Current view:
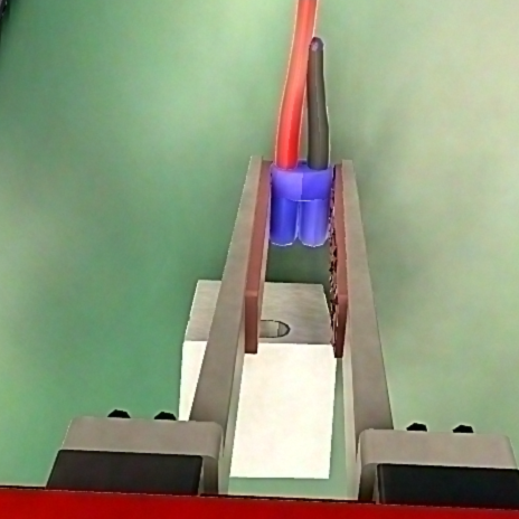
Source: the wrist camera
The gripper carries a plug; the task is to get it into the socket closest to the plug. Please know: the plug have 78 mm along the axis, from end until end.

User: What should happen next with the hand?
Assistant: Swing the plug's tail end 16 deg away from the camera, pivoting on its leading end. Shift the plug 11.3 mm left and 8.1 mm towards the camera. Then push it straight in.
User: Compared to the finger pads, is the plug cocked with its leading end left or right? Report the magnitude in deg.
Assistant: left, 1 deg
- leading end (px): (297,238)
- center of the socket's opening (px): (253,328)
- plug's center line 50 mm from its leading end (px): (307,82)
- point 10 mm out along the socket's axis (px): (255,293)
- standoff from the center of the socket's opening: 24.0 mm
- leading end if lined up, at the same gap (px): (258,245)
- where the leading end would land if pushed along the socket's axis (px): (292,318)
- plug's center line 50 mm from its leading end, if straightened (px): (307,71)
